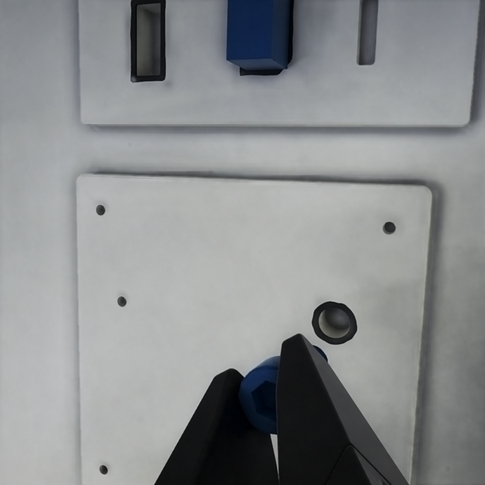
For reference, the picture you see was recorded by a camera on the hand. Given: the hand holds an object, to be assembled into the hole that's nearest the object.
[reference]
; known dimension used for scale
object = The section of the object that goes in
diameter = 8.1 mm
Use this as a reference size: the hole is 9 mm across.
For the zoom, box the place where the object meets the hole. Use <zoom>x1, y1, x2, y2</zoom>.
<zoom>250, 280, 380, 410</zoom>
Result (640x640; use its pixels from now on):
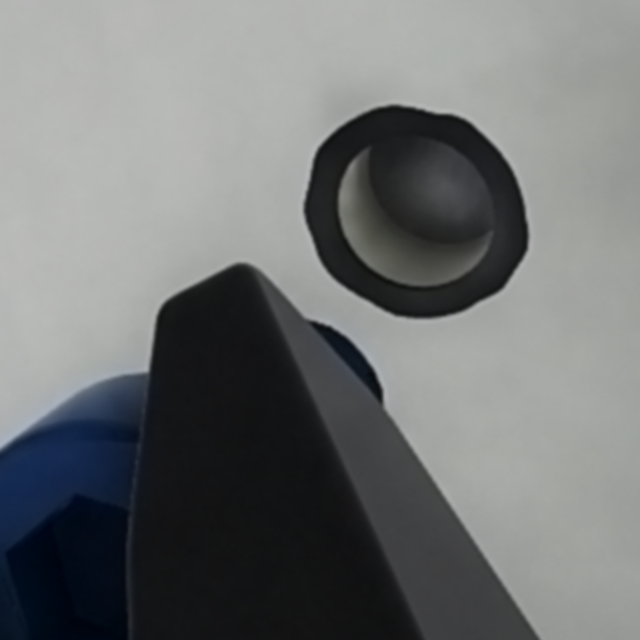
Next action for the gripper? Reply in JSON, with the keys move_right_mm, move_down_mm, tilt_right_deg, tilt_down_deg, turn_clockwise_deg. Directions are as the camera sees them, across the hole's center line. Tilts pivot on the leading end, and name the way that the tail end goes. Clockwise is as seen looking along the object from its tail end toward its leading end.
{"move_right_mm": -0.4, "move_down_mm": -0.3, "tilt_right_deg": 2, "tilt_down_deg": 4, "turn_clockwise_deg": 0}
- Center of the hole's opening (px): (414, 213)
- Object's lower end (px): (298, 401)
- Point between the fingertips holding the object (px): (109, 448)
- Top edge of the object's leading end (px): (302, 314)
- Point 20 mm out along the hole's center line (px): (342, 318)
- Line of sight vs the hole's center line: 19 degrees
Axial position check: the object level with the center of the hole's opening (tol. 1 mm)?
No
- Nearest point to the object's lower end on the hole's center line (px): (290, 394)
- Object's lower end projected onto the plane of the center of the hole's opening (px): (421, 218)
